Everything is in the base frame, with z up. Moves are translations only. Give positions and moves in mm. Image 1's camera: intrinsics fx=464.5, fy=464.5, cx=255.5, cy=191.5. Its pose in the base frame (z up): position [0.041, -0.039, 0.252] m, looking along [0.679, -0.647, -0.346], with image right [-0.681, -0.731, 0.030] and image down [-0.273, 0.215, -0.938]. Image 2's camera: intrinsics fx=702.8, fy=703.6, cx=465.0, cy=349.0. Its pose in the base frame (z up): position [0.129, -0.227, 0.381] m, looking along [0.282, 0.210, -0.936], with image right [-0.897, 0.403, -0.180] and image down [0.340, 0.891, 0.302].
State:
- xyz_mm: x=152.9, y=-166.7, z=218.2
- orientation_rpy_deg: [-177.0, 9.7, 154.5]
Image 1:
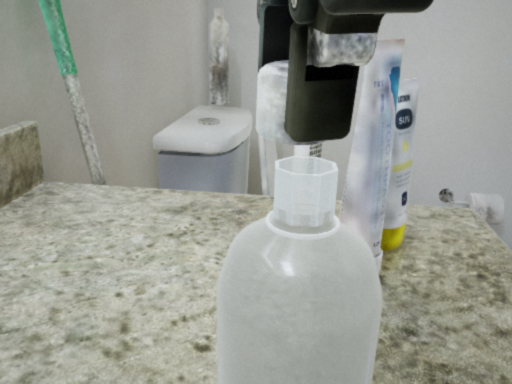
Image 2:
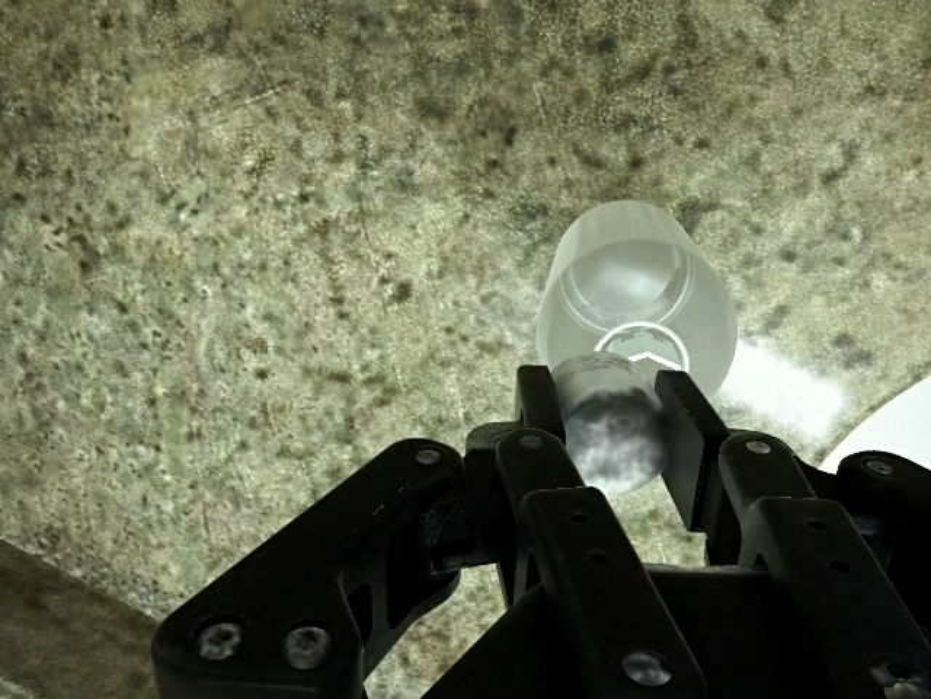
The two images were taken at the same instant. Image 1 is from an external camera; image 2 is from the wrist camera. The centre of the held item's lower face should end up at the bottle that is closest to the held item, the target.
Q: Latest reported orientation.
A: [-177.0, 9.7, 154.5]
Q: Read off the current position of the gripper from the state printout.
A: x=152.9, y=-166.7, z=218.2
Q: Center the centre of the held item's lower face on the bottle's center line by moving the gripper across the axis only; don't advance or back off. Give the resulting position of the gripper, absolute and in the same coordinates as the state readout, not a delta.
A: x=141.7, y=-161.3, z=218.2
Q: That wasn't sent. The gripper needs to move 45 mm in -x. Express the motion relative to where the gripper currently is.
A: x=-45.0, y=0.0, z=0.0
